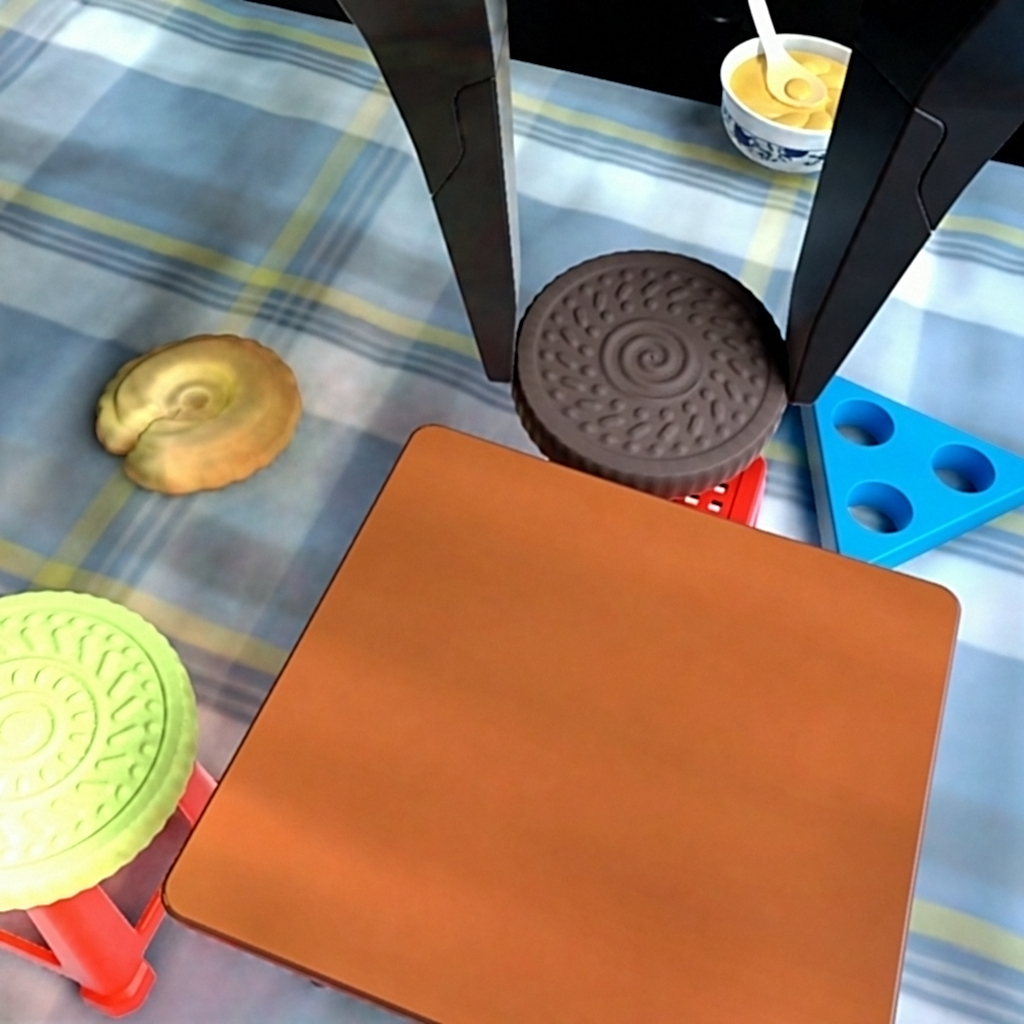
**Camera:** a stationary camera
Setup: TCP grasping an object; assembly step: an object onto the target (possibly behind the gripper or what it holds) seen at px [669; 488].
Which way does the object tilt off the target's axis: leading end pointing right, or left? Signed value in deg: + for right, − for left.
-2

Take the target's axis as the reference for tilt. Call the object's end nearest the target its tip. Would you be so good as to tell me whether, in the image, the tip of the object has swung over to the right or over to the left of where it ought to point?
It has swung 2° over to the left.

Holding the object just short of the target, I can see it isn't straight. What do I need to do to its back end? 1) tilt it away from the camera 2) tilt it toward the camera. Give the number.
1

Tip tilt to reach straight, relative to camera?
9° toward the camera.

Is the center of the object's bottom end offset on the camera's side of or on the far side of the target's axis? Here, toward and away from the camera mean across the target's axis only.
Far side

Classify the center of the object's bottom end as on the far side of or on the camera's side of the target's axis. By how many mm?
15.6 mm to the far side
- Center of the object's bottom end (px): (645, 384)
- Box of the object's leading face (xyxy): [510, 277, 779, 503]
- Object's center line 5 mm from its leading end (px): (649, 368)
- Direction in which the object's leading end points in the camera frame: [-0.04, 0.44, 0.90]
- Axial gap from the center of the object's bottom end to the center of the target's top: 6.5 mm
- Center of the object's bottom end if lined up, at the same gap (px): (675, 464)
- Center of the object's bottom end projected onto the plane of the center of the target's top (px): (639, 409)
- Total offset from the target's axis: 17.5 mm
